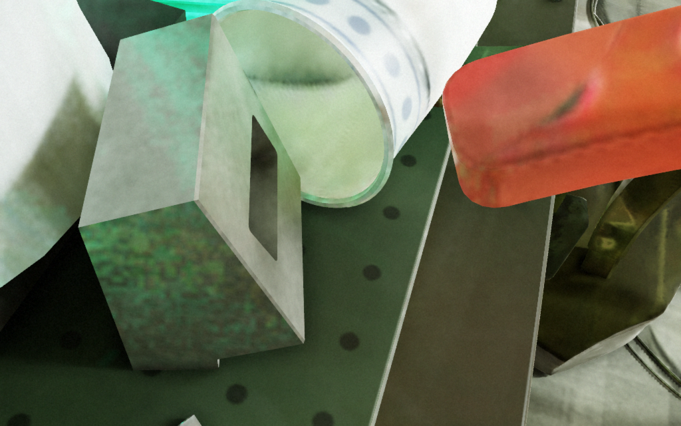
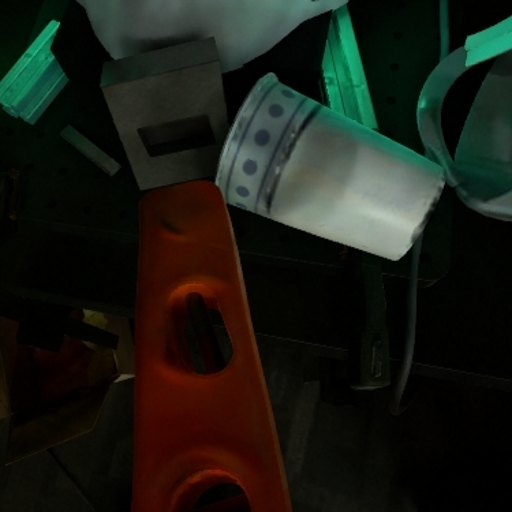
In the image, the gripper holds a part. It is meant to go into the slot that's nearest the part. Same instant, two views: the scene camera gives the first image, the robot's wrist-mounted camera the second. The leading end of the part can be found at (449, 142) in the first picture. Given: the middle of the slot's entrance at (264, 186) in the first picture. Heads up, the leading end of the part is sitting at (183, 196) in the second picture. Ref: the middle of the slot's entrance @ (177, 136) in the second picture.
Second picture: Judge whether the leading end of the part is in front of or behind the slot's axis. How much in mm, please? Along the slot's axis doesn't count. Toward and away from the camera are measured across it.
behind, 0.1 mm

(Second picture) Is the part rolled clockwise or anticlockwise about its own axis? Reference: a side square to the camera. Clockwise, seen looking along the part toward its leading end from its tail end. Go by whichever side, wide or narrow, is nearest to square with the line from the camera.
anticlockwise

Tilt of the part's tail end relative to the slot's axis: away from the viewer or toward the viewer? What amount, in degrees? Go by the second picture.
toward, 0.2°

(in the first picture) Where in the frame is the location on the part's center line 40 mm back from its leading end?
(616, 102)

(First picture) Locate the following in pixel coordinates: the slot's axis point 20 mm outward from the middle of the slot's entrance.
(338, 169)

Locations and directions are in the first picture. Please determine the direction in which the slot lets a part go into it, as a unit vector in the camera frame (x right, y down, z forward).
[-0.96, 0.21, 0.19]

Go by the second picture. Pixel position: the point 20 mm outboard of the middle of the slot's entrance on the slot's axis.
(179, 159)

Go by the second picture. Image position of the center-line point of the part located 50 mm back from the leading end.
(191, 281)

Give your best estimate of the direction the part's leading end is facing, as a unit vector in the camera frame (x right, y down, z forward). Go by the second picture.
[-0.08, -0.78, 0.62]

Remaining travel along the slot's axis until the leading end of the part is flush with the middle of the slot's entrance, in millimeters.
48.7 mm

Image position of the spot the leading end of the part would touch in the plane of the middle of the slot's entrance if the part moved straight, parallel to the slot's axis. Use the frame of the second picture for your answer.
(178, 136)

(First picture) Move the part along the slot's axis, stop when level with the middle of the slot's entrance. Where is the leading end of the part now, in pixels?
(264, 185)
